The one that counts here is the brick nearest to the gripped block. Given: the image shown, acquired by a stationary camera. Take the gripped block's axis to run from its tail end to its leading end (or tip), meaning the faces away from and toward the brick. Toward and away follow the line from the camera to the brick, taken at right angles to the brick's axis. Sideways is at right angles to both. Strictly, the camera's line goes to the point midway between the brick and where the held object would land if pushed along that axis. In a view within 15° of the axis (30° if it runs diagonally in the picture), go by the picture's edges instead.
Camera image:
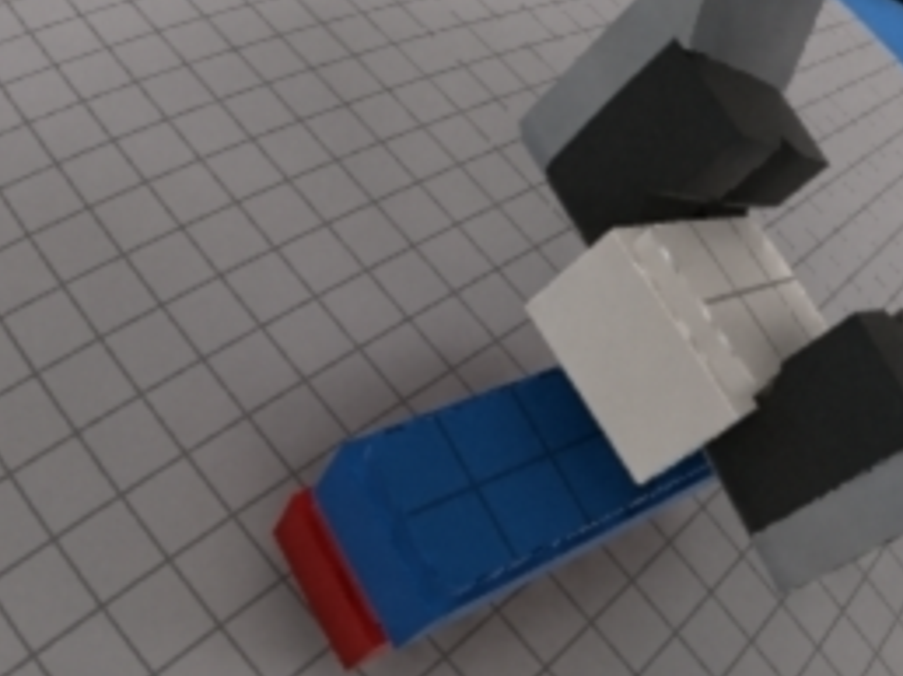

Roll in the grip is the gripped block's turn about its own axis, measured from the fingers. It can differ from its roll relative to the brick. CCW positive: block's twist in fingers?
+7.5°
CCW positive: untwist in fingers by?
-7.5°
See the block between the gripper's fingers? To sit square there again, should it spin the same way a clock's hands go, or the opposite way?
It should spin the same way as a clock's hands, by 7.5°.
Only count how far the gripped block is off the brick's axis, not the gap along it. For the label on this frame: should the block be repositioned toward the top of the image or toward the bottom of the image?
Bottom
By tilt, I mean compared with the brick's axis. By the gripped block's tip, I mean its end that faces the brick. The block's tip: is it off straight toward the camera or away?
Toward, by 15.5°.
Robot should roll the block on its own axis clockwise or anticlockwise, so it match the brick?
clockwise
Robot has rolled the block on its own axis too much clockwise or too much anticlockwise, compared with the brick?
anticlockwise
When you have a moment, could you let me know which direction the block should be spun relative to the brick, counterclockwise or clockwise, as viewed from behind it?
Clockwise
